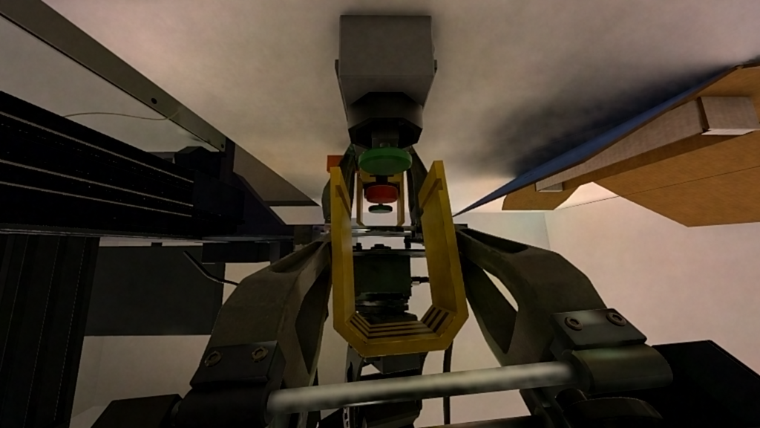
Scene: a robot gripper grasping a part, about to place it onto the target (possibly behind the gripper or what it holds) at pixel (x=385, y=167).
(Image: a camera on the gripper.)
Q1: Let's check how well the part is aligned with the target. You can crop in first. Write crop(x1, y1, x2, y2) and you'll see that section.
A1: crop(300, 150, 550, 400)
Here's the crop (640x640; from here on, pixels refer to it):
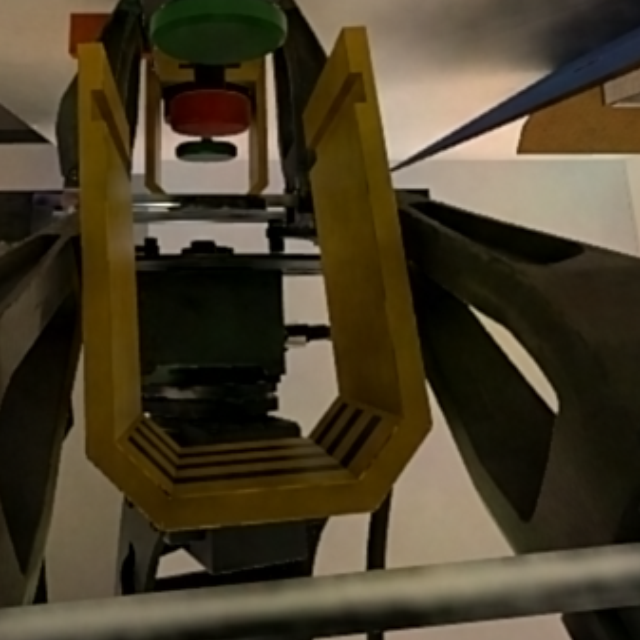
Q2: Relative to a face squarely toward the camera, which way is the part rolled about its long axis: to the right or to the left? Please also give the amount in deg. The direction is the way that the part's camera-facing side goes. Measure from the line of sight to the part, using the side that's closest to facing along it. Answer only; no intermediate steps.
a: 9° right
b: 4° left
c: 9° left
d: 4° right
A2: d
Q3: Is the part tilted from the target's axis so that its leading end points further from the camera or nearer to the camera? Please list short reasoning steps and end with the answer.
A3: If it were straight, the part would be seen about 74° from end-on
It's seen about 66° from end-on
Its back end leans 74 - 66 = 8° nearer to the camera, so its leading end points further from the camera
Answer: further
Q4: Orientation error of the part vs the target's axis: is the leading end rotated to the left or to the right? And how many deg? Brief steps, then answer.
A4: Leading end at [218, 84]
50 mm back along its center line: [237, 295]
If it were straight, that would be at [221, 296]
The difference has a component of 16.1 px to the right
At about 4.46 px/mm, that's 16.1 / 4.46 = 3.6 mm
Its back end leans asin(3.6 / 50) = 4° that way, so its leading end points to the left
Answer: 4° left
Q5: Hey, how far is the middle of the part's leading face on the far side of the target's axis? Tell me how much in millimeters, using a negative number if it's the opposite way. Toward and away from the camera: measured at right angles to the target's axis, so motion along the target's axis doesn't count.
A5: +3.8
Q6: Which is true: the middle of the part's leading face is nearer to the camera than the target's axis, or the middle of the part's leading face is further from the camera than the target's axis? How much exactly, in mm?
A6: 3.8 mm further
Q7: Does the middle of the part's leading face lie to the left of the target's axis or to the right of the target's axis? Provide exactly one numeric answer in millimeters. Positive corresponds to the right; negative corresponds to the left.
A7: 0.0
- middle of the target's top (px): [218, 45]
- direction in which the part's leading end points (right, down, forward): [-0.08, -0.96, 0.28]
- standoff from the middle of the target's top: 8.5 mm
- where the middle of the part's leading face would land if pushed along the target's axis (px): [218, 50]
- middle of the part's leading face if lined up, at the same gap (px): [218, 80]
